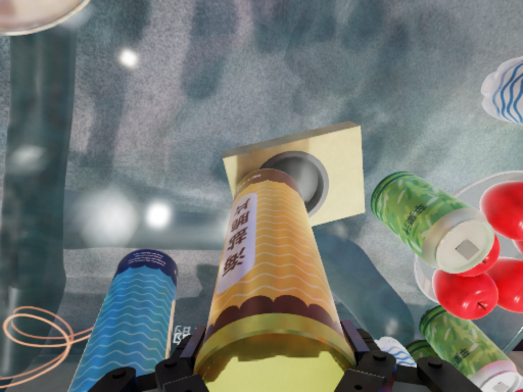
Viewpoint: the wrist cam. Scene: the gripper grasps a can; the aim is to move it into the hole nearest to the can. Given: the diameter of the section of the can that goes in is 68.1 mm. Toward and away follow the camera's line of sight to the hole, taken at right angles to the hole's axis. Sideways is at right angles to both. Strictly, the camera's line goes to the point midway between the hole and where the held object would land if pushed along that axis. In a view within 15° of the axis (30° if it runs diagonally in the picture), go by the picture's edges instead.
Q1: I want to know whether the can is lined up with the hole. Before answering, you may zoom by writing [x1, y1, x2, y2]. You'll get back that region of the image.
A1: [90, 72, 410, 392]
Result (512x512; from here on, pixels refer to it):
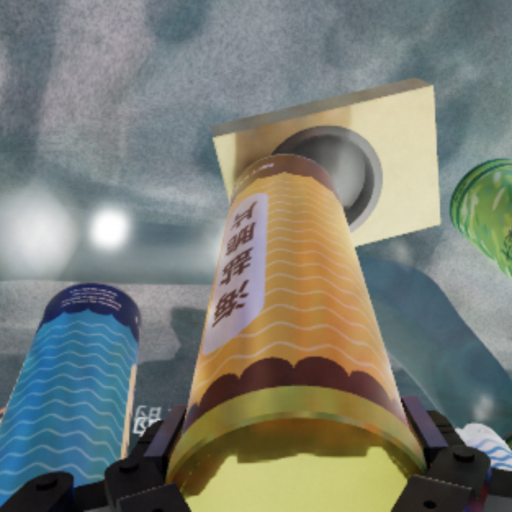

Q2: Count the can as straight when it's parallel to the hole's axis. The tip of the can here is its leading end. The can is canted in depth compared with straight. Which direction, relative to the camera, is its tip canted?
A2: Away from the camera

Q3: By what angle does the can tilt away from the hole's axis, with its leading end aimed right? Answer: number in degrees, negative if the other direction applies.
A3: 8

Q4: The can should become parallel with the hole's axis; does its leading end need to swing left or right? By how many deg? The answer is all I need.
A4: Left, 8 deg

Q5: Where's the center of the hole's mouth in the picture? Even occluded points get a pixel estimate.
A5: [321, 187]

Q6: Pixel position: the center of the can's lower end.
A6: [285, 205]

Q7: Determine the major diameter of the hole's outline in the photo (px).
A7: 110 px

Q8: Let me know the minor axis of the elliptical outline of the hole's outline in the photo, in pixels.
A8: 97 px

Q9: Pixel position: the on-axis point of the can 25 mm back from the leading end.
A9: [285, 222]

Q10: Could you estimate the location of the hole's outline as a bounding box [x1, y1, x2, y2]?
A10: [268, 134, 374, 236]

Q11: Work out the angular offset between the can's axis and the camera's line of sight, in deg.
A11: 24 deg

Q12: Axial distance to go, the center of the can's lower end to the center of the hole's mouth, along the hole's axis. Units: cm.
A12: 1.0 cm

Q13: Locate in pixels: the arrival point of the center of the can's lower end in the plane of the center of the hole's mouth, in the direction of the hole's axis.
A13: [282, 198]

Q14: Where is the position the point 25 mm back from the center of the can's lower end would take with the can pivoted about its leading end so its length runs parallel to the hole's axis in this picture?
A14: [293, 223]
